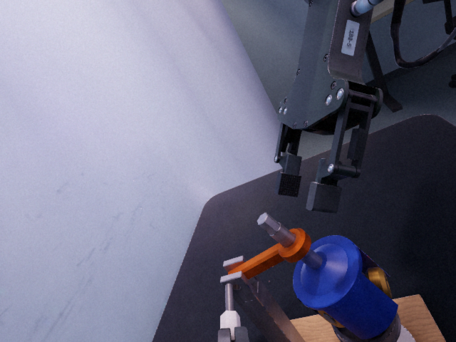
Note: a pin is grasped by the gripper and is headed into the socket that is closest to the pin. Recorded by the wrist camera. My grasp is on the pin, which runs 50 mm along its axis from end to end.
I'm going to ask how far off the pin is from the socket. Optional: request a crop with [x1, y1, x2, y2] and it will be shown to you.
[180, 242, 280, 342]
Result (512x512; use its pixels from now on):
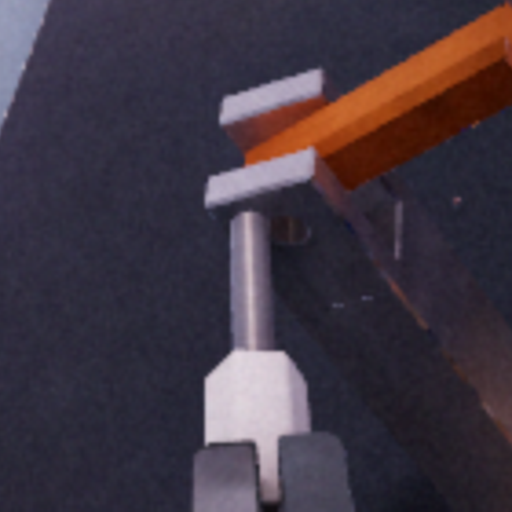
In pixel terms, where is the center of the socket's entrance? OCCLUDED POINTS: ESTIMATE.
[286, 230]
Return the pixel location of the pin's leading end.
[249, 221]
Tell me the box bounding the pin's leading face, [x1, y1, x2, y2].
[230, 207, 268, 235]
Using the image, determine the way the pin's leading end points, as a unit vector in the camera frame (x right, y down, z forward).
[-0.03, -0.39, 0.92]
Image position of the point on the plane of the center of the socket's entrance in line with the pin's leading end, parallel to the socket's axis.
[250, 211]
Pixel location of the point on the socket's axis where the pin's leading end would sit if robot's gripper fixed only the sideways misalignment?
[285, 240]
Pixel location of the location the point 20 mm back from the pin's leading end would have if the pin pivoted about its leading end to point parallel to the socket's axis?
[231, 340]
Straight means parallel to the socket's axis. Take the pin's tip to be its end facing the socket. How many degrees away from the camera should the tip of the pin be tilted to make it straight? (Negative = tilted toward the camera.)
-8°
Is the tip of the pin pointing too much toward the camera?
No
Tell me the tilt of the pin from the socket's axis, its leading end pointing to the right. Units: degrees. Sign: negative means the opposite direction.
-9
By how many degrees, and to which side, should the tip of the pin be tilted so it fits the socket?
9° to the right
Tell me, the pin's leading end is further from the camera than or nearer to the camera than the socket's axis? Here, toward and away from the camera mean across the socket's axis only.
Nearer
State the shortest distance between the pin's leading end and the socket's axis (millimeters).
7
